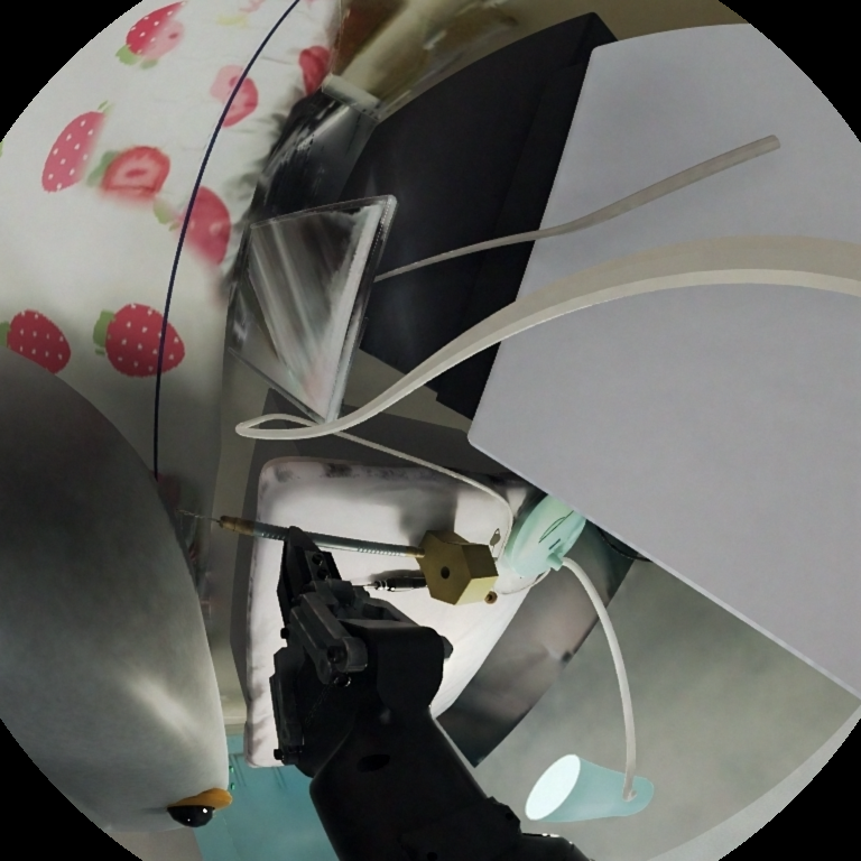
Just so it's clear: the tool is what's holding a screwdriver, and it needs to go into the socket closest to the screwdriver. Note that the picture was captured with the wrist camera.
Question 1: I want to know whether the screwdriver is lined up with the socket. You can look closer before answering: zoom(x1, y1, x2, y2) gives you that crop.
zoom(360, 520, 480, 640)
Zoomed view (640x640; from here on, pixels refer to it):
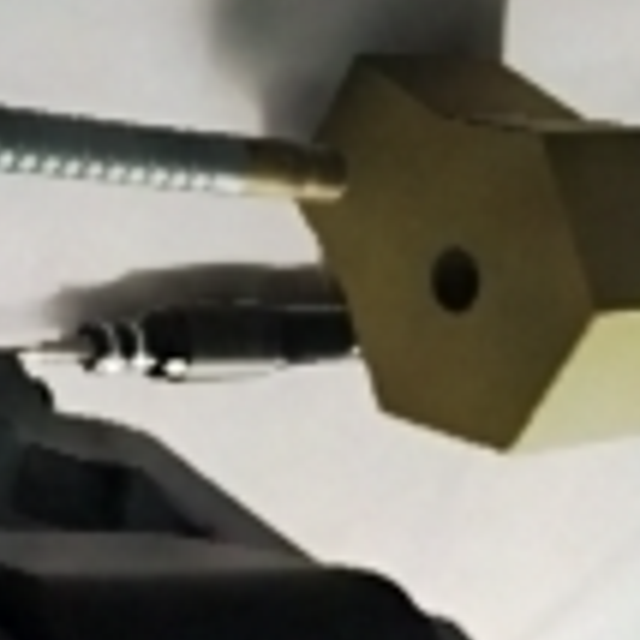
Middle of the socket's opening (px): (455, 280)
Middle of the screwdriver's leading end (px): (337, 174)
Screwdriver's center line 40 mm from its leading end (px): (84, 148)
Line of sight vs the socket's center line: 45°
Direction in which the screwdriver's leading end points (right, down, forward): [0.75, 0.28, 0.60]
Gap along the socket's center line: 19 mm
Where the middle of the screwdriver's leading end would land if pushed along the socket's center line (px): (439, 174)

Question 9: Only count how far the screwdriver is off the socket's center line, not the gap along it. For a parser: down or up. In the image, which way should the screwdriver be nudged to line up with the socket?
down

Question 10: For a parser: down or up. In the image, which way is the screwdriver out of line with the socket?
up

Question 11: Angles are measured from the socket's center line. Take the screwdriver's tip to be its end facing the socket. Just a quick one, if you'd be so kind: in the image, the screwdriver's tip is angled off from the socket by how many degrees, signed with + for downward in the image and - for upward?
+4°

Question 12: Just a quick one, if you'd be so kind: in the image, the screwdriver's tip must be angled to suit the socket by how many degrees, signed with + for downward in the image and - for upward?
-4°
